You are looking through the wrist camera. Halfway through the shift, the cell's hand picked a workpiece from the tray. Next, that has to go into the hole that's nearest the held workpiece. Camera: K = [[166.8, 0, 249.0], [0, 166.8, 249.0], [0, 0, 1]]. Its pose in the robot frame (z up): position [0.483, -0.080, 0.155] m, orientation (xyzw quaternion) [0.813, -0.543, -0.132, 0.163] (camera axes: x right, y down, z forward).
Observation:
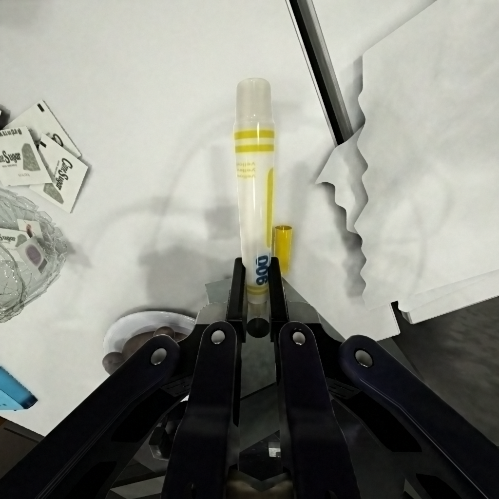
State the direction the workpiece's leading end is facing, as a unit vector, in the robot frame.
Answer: [-0.91, -0.40, -0.08]
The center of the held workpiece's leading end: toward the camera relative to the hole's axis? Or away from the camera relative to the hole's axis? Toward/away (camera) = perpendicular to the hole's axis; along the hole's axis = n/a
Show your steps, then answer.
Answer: Leading end at (257, 316), hole at (258, 327)
Gap along the axis ≈ 6.9 mm
Pushed straight in, it lands at (257, 324)
Its miss has a component of 2.8 px away from the camera
Scale that way ≈ 1.25 px/mm
Offset = 2.8 / 1.25 = 2.2 mm
Final answer: Away
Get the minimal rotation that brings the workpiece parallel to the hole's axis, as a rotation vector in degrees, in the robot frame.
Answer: [-2, 4, 0]
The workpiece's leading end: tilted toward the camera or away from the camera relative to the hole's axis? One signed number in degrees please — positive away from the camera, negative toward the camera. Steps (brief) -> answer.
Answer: If it were straight, the workpiece would be seen about 44° from end-on
It's seen about 39° from end-on
Its tail end leans 44 - 39 = 5° toward the camera, so its leading end points away from the camera
Final answer: +5
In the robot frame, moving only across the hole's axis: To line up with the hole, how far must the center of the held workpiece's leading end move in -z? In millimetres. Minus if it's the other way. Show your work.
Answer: Move right ≈ 0.4 mm, along [0.41, -0.91, -0.01]
Move away from the camera ≈ -2.2 mm, along [0.00, 0.01, -1.00]
z: 0.4 × -0.01 + -2.2 × -1.0 = 2.2 mm
Final answer: -2.2
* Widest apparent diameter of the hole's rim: 24 px
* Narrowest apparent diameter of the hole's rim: 20 px
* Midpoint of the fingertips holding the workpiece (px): (256, 268)
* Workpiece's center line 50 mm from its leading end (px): (256, 249)
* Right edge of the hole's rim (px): (270, 327)
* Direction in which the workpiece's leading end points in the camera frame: [0.04, 0.88, 0.48]
